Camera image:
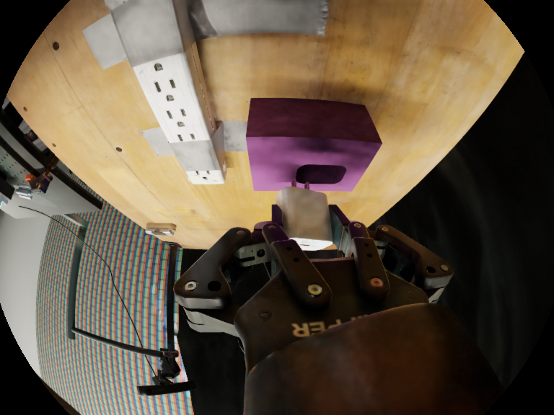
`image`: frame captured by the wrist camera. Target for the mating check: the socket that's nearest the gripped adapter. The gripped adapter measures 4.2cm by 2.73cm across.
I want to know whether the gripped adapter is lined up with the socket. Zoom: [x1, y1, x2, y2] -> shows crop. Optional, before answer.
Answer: [200, 100, 390, 290]
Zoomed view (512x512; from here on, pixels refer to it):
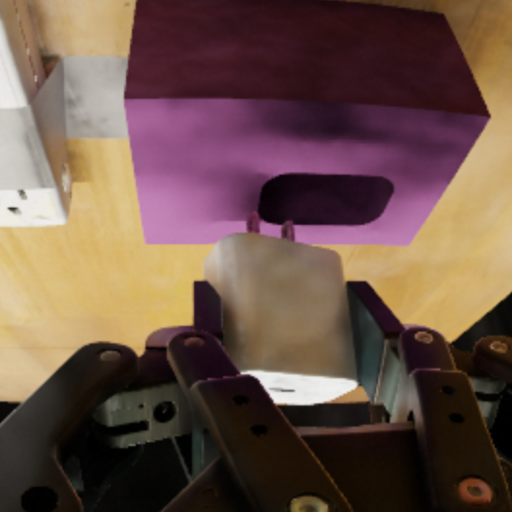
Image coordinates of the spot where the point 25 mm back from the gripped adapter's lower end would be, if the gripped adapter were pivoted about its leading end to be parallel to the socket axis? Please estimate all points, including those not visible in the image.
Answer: [275, 287]
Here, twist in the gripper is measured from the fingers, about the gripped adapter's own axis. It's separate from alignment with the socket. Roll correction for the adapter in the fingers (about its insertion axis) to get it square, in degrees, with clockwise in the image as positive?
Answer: -19°
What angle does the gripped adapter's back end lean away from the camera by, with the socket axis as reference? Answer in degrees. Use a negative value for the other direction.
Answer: -1
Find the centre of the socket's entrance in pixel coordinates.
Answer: [325, 201]
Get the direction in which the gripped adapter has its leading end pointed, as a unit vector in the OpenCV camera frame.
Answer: [-0.01, -0.89, 0.45]
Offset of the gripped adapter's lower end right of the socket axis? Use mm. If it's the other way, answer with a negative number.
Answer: -19.4
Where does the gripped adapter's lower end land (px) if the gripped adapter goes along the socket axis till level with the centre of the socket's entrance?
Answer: [267, 198]
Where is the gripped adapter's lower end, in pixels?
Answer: [269, 218]
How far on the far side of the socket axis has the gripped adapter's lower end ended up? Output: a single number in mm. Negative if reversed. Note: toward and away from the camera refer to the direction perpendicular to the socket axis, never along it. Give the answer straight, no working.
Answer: -6.0
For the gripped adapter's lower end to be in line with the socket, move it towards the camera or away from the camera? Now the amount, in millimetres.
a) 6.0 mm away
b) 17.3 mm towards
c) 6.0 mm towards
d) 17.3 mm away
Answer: a
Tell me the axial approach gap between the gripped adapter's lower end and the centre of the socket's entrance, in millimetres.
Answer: 8.2
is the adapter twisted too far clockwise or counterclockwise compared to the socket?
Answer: clockwise
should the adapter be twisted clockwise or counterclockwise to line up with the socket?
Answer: counterclockwise
